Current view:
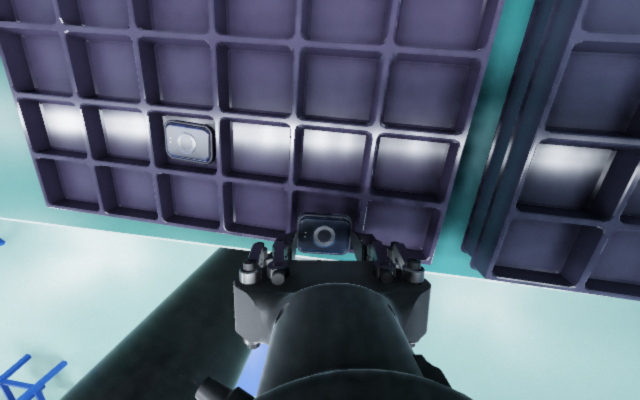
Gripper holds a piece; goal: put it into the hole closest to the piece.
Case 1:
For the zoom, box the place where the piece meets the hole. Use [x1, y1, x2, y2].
[270, 180, 390, 300]
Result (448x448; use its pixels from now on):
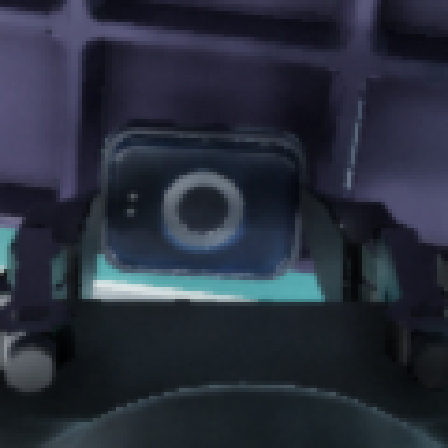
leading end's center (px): [201, 194]
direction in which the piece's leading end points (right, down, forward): [-0.02, -0.22, 0.98]
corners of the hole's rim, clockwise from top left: [82, 35], [347, 69], [317, 265], [72, 228]
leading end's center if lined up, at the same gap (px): [197, 168]
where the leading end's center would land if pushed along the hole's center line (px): [205, 178]
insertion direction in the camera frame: [0.14, -0.32, 0.94]
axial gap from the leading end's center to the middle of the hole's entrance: 9.7 mm

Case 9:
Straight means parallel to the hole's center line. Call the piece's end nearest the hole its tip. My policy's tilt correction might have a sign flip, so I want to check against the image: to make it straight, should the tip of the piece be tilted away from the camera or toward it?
The tip should be tilted toward the camera.
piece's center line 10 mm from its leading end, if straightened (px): [196, 212]
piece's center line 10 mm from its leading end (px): [203, 209]
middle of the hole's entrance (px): [202, 153]

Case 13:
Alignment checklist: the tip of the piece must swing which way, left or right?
right

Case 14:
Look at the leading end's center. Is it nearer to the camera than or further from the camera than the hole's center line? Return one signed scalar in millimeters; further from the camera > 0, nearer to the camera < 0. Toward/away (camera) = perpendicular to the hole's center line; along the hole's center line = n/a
6.9

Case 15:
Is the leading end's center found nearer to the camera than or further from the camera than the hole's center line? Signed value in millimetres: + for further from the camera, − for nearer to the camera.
6.9
